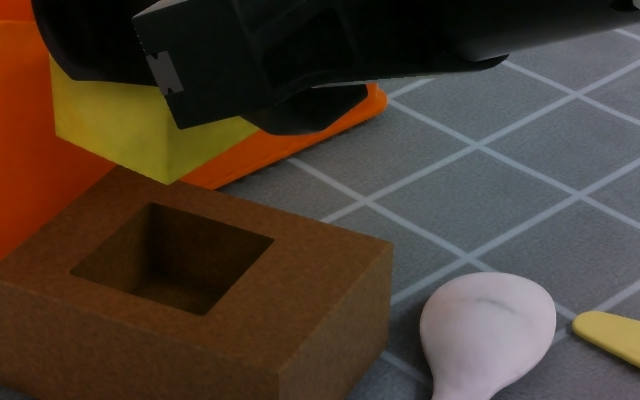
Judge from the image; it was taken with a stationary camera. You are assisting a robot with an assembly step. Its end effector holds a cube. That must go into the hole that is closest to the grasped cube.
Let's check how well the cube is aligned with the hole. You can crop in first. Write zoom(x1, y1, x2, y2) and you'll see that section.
zoom(0, 0, 370, 370)
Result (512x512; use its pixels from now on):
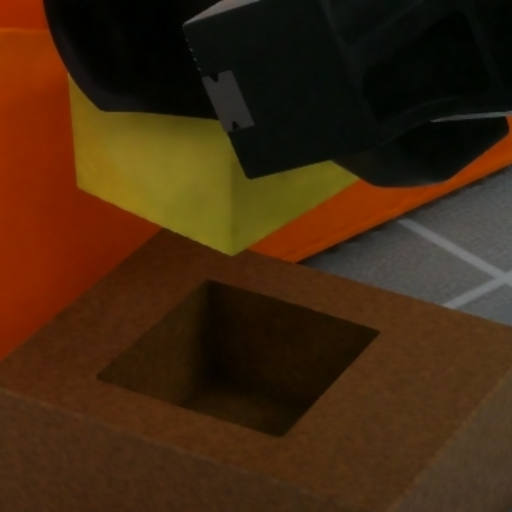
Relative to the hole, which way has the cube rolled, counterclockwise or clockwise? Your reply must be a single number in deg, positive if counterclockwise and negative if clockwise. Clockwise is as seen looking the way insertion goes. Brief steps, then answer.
Across its lower end, its midline runs from (149, 149) to (305, 215)
Matched to the hole, that would run from (136, 157) to (317, 206)
So it's rolled about 11° clockwise
Answer: -11
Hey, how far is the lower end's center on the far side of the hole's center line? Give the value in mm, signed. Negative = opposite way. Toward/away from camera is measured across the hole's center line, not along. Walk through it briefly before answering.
Lower end at (225, 181), hole at (241, 354)
Gap along the axis ≈ 33.1 mm
Pushed straight in, it lands at (230, 351)
Its miss has a component of 3.4 px to the far side
Scale that way ≈ 3.26 px/mm
Offset = 3.4 / 3.26 = 1.0 mm
Answer: +1.0
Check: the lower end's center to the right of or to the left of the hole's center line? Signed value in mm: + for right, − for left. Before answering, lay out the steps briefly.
Lower end at (225, 181), hole at (241, 354)
Gap along the axis ≈ 33.1 mm
Pushed straight in, it lands at (230, 351)
Its miss has a component of 11.2 px left
Scale that way ≈ 5.91 px/mm
Offset = 11.2 / 5.91 = 1.9 mm
Answer: -1.9
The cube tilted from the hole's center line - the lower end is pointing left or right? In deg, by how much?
1° right
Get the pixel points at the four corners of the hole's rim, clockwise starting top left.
(92, 378), (207, 277), (385, 331), (279, 439)
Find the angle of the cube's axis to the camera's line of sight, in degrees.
60
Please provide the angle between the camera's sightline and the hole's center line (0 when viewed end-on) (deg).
56
